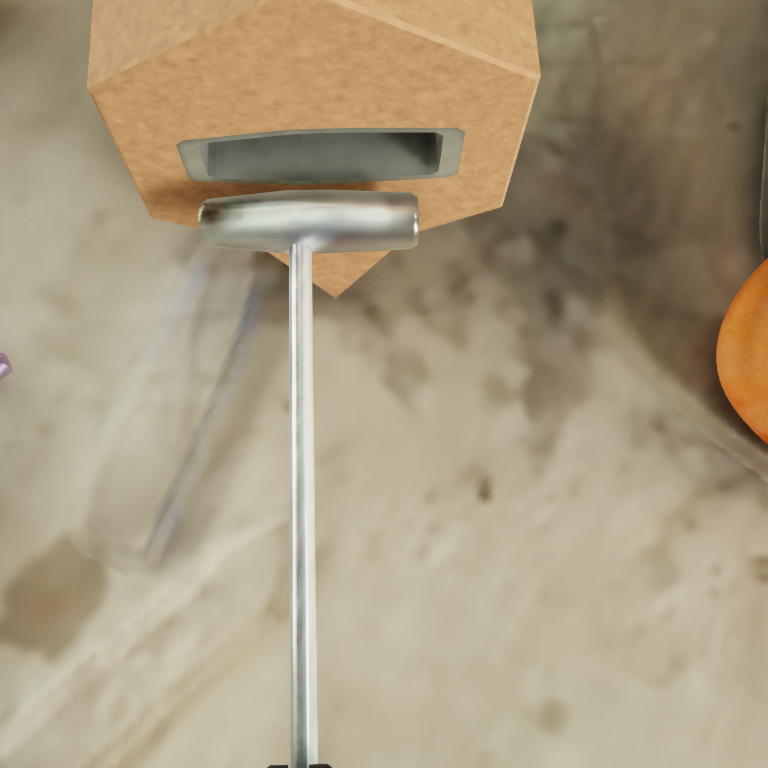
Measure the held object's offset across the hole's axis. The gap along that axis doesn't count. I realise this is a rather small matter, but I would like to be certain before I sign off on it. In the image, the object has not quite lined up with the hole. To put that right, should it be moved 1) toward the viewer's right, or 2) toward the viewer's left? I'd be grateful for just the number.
1
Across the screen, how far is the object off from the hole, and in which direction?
2 mm to the left
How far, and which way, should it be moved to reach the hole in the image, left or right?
2 mm right
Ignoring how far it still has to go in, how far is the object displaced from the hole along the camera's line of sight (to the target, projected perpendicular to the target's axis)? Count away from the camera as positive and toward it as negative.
+4 mm
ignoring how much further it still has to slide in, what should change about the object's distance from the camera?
make it closer
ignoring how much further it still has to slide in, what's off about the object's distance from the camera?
it's too far
